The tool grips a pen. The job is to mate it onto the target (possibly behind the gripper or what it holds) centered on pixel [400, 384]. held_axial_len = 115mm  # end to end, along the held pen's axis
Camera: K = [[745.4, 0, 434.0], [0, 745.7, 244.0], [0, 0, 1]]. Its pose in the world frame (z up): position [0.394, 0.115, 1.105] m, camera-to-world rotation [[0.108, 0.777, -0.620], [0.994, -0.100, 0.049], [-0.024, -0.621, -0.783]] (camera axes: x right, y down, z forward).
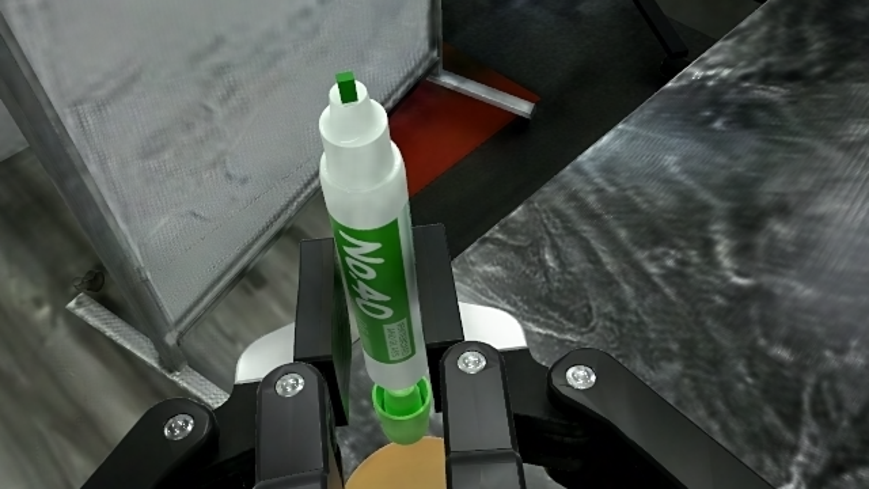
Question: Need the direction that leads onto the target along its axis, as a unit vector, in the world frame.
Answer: [0.00, 0.00, -1.00]

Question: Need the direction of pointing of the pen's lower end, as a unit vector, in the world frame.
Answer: [-0.09, 0.02, -1.00]

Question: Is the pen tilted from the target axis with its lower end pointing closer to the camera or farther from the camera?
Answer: farther

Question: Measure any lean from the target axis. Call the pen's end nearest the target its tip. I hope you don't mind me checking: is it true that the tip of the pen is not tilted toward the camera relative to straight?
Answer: Yes

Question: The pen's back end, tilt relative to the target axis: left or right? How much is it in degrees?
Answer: left, 1°

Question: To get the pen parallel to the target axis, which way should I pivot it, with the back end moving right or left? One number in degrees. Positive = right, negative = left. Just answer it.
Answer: 1

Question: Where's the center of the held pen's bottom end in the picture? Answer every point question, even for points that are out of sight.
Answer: (397, 362)

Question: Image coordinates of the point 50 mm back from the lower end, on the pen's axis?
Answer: (381, 275)

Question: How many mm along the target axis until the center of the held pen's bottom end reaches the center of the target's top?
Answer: 15.1 mm

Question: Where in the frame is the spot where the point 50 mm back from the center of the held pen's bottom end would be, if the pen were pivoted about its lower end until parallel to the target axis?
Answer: (384, 258)

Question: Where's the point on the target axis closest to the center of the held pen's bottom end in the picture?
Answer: (397, 360)

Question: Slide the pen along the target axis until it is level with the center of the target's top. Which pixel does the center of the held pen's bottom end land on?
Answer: (400, 386)
